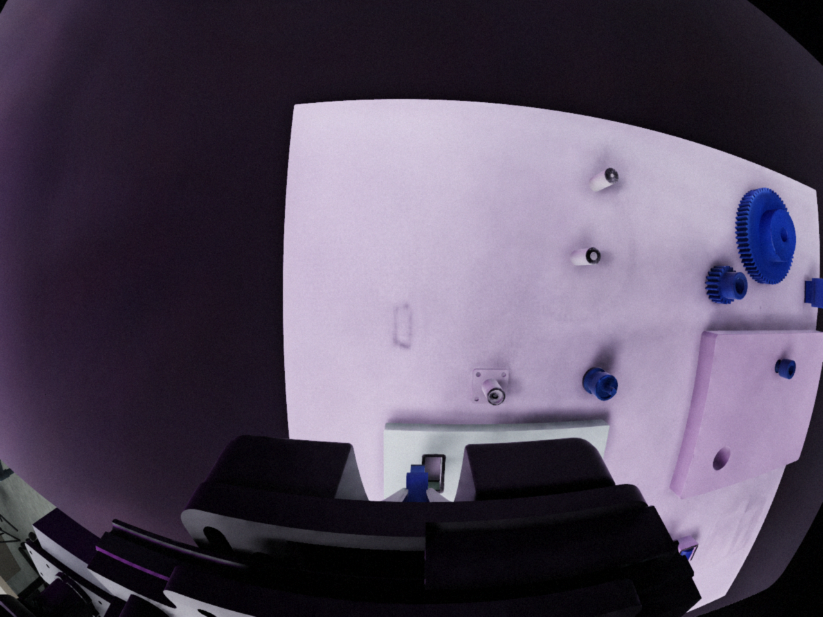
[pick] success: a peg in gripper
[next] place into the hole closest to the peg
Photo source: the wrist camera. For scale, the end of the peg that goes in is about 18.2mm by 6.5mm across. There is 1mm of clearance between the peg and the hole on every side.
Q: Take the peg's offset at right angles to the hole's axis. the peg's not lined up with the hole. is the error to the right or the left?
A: to the left
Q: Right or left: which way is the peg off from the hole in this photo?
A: It's off to the left.
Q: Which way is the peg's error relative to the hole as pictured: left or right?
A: Left
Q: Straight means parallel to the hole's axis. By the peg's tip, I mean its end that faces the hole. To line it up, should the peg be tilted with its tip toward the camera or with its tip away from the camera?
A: Tilt it 4° with its tip away from the camera.
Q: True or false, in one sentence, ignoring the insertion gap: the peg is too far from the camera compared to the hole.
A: False, it is not too far from the camera.
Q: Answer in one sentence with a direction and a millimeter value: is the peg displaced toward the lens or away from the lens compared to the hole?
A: It is displaced 2.8 mm toward the lens.
